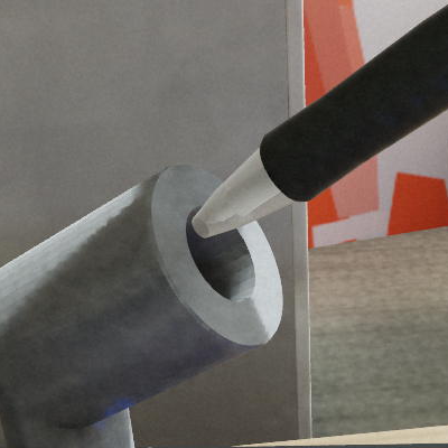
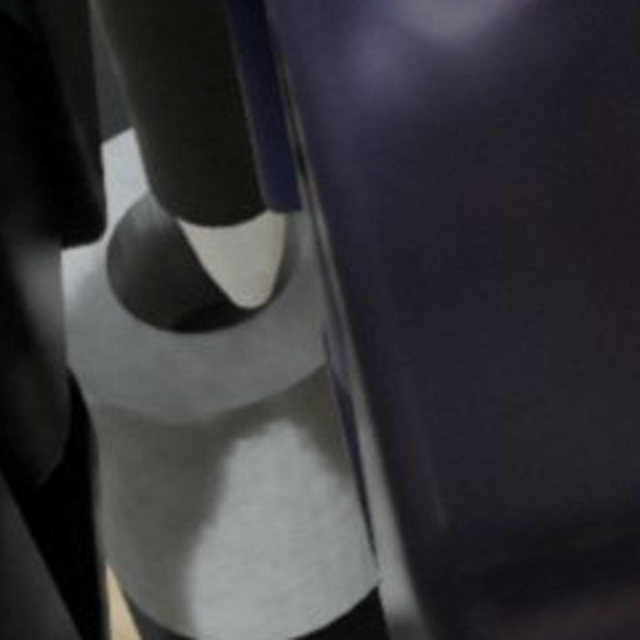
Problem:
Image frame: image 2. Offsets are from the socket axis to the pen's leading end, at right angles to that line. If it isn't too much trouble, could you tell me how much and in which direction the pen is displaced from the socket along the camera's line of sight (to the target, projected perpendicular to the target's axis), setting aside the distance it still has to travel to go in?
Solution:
6.4 mm toward the camera
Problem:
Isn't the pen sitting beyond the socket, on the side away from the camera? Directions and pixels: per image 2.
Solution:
No
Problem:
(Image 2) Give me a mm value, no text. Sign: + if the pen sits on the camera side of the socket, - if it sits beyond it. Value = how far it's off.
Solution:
6.4
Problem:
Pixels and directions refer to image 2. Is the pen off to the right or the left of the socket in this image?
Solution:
The right
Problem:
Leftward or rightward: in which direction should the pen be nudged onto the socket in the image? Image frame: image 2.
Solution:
Leftward
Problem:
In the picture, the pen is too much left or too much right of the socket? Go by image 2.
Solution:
Too much right
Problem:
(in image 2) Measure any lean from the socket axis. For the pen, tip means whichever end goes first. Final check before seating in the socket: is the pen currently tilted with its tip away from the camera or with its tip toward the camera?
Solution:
It is tilted with its tip 5° away from the camera.
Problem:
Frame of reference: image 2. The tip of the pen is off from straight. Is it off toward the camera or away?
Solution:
away
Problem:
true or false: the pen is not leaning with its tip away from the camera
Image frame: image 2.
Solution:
false
